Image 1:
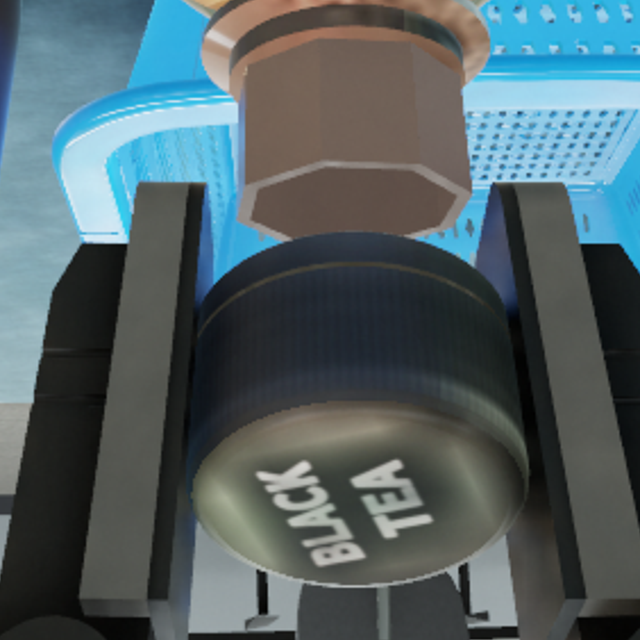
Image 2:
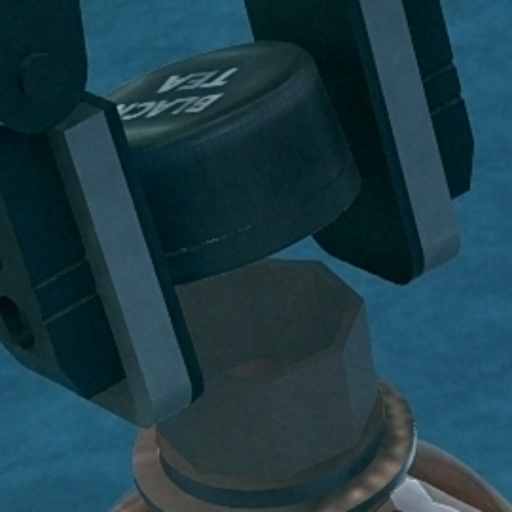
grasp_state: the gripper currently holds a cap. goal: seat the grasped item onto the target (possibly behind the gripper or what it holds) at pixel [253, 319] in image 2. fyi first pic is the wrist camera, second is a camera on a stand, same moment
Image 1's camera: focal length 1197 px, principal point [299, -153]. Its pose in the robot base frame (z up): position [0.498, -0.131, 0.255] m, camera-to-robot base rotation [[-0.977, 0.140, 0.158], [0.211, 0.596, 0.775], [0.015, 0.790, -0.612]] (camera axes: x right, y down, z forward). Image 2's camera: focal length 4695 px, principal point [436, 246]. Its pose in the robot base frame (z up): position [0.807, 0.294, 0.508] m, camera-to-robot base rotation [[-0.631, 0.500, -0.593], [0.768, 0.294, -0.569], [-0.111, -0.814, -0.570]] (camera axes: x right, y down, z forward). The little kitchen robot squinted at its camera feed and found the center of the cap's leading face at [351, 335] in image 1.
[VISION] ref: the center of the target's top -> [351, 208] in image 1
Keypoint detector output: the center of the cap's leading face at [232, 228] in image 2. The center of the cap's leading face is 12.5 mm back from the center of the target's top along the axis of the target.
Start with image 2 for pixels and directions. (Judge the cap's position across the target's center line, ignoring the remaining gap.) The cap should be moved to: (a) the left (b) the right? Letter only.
b
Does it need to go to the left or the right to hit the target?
right
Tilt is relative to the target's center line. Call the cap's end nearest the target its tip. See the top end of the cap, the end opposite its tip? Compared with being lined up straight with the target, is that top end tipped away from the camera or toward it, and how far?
Away from the camera, 17 degrees.
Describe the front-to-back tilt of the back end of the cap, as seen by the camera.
Leaning away from the camera
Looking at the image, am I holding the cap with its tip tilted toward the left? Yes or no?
No
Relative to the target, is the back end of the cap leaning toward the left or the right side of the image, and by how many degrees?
Toward the left side, 11 degrees
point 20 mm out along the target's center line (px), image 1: [361, 420]
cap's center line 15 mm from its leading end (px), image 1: [357, 490]
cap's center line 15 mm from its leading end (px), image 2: [184, 103]
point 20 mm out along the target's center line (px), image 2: [228, 169]
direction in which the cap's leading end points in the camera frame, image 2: [0.33, 0.89, 0.31]
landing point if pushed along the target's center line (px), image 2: [247, 321]
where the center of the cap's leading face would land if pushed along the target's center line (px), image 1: [346, 207]
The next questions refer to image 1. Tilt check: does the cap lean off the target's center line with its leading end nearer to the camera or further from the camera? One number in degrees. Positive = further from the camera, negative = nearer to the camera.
20
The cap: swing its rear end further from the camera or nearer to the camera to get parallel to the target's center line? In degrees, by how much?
further, 20 deg
